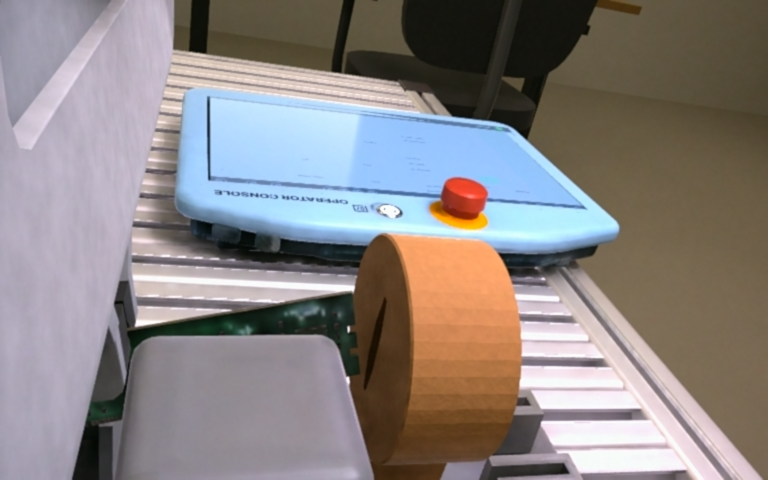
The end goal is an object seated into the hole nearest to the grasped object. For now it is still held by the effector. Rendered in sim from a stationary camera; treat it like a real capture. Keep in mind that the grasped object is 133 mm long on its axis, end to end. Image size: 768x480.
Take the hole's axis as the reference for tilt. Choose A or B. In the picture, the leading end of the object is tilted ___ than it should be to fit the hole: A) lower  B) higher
B
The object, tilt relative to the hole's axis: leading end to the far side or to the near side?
Near side
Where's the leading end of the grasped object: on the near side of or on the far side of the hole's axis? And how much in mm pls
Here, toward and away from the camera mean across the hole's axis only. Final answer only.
Near side, 3.0 mm
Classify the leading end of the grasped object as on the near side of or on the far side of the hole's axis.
Near side
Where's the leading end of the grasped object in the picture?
[356, 333]
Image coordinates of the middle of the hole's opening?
[374, 345]
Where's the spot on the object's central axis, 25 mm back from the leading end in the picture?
[265, 350]
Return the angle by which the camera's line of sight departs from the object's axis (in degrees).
84.7°
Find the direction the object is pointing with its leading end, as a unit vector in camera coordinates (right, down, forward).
[0.97, -0.16, 0.16]
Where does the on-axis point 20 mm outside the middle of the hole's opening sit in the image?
[304, 344]
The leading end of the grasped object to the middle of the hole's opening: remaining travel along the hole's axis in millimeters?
6.1 mm
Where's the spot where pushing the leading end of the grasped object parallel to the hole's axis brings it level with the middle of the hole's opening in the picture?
[377, 334]
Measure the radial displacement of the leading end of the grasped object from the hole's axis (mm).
4.3 mm
